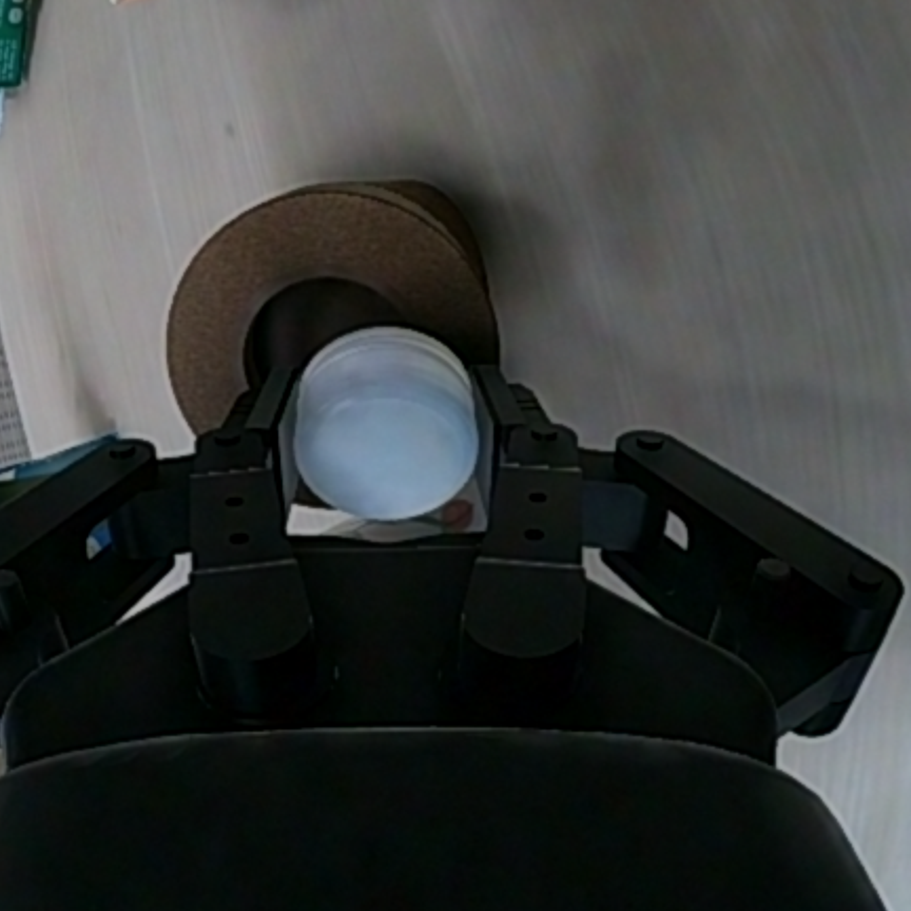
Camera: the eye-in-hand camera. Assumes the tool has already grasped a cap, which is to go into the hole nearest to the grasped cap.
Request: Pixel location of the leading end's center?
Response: (385, 402)
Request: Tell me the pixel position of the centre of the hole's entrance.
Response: (329, 363)
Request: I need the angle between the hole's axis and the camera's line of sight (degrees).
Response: 20°
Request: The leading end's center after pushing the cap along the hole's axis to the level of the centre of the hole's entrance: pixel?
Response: (385, 389)
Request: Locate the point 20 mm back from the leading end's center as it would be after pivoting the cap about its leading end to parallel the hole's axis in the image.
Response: (384, 438)
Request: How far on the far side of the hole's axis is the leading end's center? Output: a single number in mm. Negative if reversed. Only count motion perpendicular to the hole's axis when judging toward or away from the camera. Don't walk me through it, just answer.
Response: 4
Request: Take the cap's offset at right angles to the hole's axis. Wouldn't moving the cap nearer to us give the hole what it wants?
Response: Yes
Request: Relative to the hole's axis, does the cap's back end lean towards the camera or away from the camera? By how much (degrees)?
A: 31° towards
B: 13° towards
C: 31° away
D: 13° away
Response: D
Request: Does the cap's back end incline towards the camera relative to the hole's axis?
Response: No
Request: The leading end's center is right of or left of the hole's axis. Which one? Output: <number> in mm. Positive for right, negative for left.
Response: 15
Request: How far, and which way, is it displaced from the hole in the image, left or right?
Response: 15 mm right
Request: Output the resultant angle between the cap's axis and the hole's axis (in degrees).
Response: 13°
